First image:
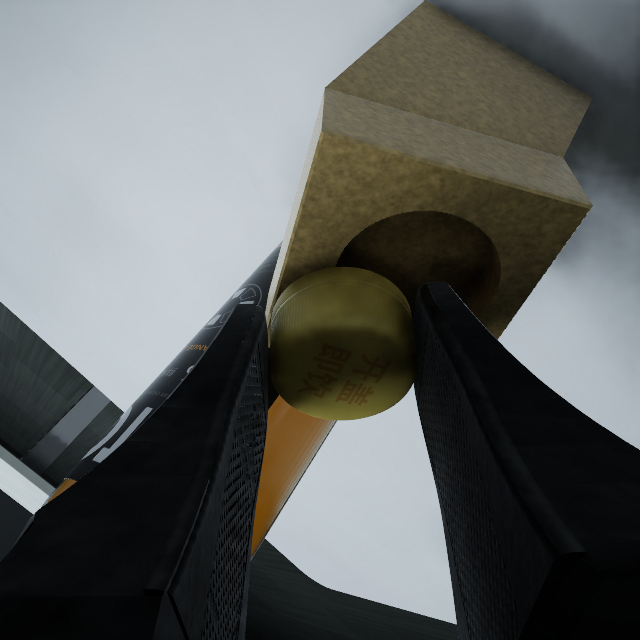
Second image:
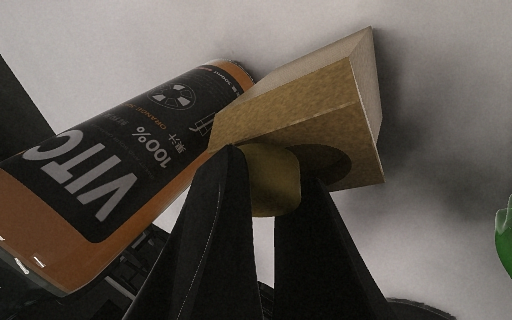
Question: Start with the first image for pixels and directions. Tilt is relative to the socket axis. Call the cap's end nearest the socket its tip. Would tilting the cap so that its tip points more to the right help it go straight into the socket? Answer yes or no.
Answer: yes
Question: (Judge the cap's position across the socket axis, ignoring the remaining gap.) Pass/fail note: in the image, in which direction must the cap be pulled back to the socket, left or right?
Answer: Right
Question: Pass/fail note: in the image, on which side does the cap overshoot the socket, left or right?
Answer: Left
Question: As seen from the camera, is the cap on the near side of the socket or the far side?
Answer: far
